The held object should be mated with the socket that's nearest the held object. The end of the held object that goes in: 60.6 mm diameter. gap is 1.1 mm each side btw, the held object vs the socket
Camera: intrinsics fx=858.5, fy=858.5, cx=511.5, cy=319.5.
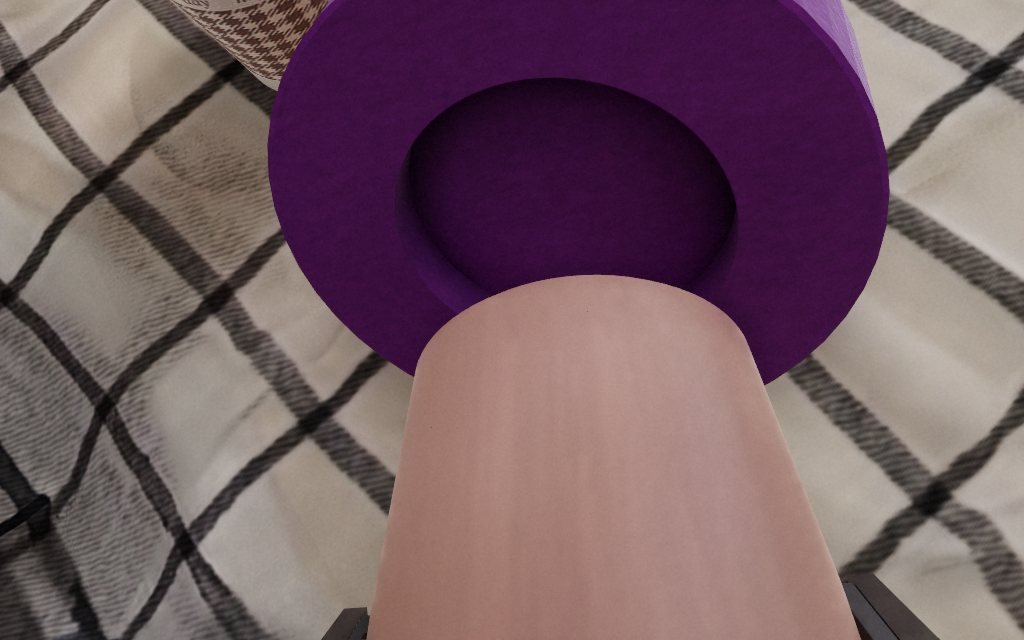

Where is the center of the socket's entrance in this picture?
(561, 234)
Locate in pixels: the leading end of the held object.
(581, 377)
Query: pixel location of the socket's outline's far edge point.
(545, 351)
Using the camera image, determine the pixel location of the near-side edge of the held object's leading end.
(606, 267)
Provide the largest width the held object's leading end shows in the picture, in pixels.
328 px
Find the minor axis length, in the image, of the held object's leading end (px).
189 px
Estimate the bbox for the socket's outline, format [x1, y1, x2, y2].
[395, 77, 737, 352]
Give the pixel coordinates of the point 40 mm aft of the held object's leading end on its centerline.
(601, 598)
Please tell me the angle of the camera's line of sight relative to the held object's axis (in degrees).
55 deg
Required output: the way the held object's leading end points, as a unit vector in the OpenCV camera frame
[-0.03, -0.78, 0.63]
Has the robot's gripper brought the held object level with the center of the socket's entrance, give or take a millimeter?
No
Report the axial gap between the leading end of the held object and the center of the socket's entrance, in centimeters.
2.1 cm
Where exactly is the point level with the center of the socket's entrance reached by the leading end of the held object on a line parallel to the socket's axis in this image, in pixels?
(592, 299)
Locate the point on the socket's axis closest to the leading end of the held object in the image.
(547, 311)
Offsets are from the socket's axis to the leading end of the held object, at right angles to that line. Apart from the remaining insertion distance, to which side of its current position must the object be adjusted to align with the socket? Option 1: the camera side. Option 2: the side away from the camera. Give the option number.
1
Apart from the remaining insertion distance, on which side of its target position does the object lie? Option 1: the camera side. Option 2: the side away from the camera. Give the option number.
2
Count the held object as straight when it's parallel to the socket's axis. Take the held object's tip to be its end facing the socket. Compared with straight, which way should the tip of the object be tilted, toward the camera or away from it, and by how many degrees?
Away from the camera, 6°
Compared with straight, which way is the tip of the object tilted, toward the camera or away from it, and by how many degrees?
Toward the camera, 6°
